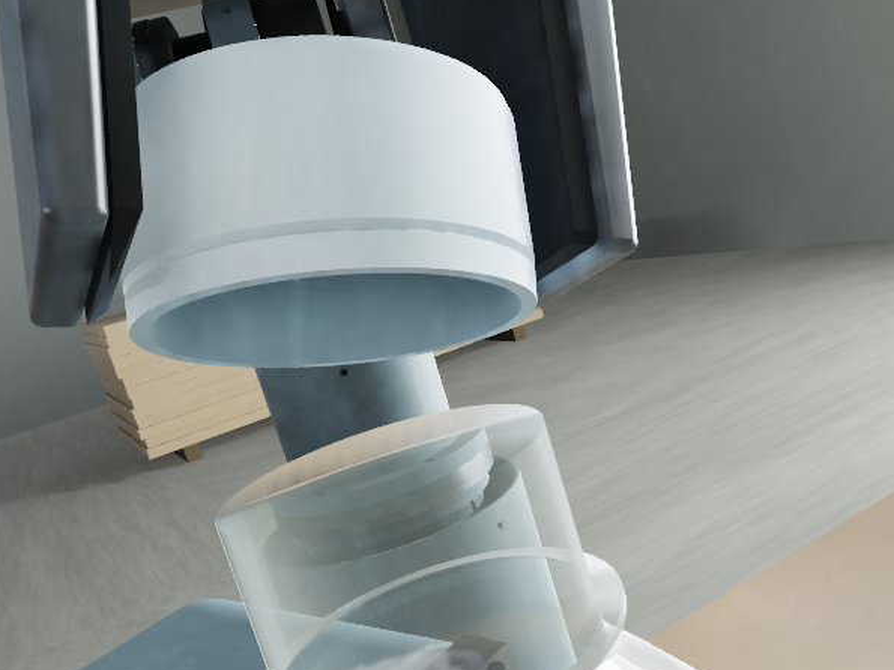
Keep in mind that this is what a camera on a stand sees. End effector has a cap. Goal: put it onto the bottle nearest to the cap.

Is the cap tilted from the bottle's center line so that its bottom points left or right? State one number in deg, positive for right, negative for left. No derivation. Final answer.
-12
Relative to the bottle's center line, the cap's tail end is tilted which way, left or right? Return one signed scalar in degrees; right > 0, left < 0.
12
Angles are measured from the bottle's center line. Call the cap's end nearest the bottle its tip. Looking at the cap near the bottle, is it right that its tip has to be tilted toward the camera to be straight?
No
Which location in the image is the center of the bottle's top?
[384, 462]
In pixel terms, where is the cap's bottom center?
[344, 325]
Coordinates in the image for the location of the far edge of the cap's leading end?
[344, 364]
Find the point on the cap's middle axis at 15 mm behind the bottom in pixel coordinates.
[329, 177]
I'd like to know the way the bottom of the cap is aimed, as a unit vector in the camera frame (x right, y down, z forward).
[0.14, 0.98, -0.16]
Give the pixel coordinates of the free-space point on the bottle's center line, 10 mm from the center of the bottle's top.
[353, 367]
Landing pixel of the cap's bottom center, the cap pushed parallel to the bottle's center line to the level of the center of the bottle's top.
[388, 461]
